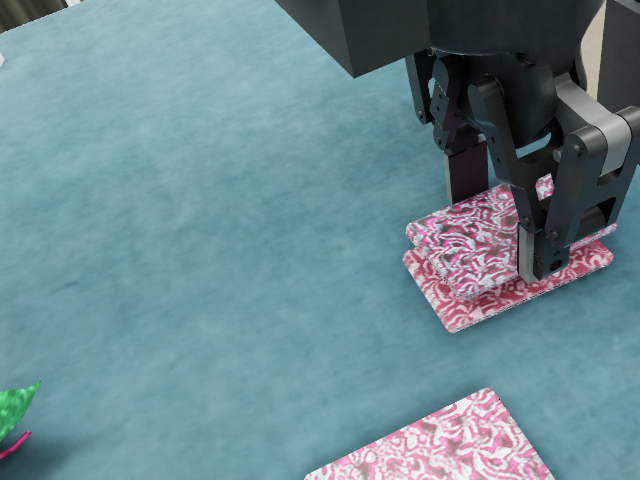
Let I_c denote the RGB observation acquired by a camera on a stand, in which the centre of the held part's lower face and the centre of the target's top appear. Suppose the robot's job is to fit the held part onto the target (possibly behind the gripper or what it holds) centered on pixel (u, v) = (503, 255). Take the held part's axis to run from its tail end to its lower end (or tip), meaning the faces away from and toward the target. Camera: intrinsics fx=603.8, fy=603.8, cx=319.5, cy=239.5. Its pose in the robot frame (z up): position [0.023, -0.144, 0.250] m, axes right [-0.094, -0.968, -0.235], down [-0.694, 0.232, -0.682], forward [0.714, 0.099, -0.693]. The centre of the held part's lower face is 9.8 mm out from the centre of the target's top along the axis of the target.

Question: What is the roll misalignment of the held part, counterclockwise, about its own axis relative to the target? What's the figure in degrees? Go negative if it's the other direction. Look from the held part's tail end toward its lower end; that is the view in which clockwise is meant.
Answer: 4
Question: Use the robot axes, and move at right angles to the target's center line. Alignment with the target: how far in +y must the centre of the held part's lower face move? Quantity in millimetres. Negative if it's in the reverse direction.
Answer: 4.3
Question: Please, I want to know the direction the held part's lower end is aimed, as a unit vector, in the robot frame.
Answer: [-0.02, 0.05, -1.00]
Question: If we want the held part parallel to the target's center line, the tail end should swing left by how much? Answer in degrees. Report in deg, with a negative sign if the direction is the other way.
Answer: 3
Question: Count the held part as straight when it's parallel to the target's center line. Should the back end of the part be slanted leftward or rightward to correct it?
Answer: It should be slanted leftward.
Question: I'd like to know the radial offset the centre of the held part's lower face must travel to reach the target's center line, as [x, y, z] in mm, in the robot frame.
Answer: [-7.6, 4.3, 0.0]
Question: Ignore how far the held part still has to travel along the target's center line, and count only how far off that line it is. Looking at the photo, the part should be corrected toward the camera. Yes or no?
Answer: Yes
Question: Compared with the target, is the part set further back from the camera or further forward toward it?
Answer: Further back
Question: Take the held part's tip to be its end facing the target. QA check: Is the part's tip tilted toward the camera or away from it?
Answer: The tip is tilted 2° toward the camera.
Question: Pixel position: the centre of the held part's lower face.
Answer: [506, 230]
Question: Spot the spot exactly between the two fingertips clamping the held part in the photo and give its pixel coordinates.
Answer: [501, 229]
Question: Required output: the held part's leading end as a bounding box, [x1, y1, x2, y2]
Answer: [403, 169, 618, 302]
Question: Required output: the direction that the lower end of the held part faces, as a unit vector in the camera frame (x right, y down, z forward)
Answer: [0.18, 0.70, 0.69]
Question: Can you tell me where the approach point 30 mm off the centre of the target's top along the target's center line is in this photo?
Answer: [501, 214]
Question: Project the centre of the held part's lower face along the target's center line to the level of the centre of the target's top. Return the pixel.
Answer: [506, 243]
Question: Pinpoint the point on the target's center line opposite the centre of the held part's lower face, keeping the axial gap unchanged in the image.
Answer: [502, 242]
